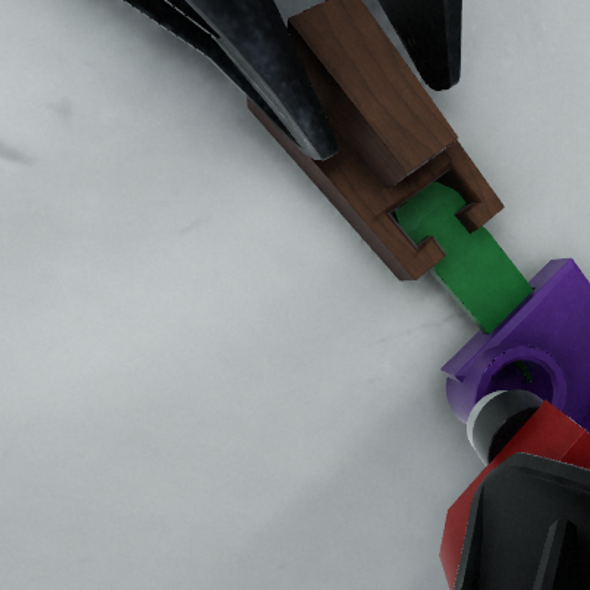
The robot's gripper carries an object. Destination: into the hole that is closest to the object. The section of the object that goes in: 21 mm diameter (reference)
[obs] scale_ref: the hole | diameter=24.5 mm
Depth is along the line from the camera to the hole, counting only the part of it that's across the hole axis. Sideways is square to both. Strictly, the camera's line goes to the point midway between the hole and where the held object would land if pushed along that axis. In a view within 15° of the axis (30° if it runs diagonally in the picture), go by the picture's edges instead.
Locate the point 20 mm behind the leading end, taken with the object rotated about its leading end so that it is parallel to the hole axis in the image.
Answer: (529, 438)

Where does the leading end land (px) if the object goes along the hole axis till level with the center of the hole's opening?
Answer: (493, 418)

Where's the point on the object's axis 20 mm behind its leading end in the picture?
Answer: (520, 446)

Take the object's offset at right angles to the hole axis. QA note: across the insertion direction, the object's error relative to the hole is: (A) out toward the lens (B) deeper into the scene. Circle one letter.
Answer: A

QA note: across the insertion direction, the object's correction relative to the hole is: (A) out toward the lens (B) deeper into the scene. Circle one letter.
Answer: B

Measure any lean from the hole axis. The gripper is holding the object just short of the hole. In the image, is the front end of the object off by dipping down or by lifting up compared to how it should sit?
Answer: up

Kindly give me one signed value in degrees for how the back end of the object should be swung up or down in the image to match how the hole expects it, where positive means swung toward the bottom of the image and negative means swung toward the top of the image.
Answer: -8°

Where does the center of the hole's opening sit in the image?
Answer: (523, 397)

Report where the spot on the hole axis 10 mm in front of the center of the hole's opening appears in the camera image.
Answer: (538, 403)

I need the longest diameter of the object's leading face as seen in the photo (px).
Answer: 68 px

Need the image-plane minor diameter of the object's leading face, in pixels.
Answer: 58 px

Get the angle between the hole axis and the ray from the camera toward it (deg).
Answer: 30°

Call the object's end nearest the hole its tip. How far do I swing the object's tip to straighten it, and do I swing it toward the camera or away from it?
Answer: 3°, toward the camera

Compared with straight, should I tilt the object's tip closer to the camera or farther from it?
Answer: Closer to the camera.

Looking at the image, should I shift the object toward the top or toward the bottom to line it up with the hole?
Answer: Shift it toward the top of the image.

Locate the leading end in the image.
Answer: (498, 421)

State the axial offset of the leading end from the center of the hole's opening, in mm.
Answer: 3.6 mm

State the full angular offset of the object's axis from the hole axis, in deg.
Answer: 9°
